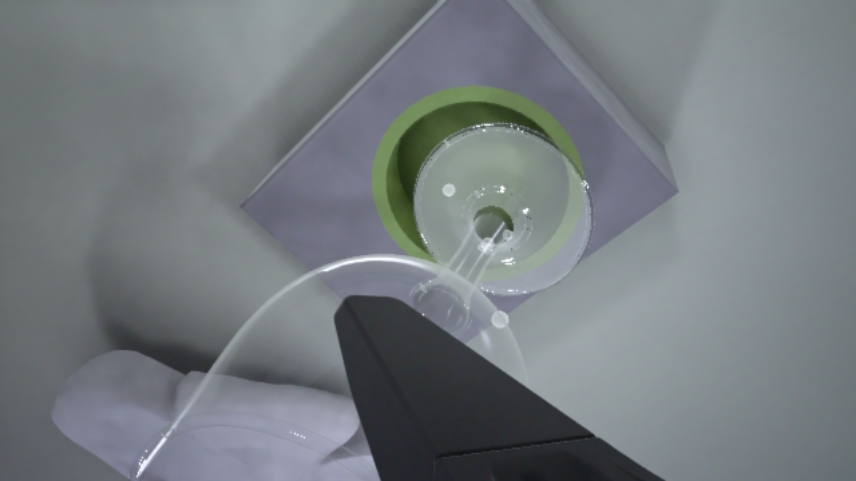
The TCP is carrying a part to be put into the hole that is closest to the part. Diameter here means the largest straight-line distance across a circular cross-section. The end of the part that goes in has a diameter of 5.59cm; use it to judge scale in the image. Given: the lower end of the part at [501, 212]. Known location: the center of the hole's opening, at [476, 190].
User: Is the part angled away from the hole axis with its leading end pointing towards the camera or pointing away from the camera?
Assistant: Away
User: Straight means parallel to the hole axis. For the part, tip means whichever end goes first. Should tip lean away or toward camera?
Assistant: toward
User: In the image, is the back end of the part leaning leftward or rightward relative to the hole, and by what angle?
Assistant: Leftward, 9.4°
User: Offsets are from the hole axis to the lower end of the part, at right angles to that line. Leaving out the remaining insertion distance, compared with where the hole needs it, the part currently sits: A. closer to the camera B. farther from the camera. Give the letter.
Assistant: B
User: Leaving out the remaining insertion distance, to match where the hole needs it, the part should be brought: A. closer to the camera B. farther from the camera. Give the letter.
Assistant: A
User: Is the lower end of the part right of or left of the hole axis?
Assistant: Right
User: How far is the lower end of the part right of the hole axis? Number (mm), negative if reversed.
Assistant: 9.0
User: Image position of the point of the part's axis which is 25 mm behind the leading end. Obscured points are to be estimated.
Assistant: [481, 244]
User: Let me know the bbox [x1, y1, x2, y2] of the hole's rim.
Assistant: [386, 101, 569, 269]
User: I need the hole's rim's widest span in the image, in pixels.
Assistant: 184
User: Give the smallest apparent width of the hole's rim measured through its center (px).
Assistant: 166
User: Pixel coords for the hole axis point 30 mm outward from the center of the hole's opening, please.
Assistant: [464, 235]
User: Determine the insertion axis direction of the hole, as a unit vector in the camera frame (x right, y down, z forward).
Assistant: [0.16, -0.47, 0.87]
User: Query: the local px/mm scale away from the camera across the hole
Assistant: 2.9
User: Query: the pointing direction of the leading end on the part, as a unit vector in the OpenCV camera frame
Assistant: [0.31, -0.38, 0.87]
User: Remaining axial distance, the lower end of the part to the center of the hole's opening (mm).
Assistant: 5.6 mm
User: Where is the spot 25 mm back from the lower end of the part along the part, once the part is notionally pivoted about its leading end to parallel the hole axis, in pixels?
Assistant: [495, 251]
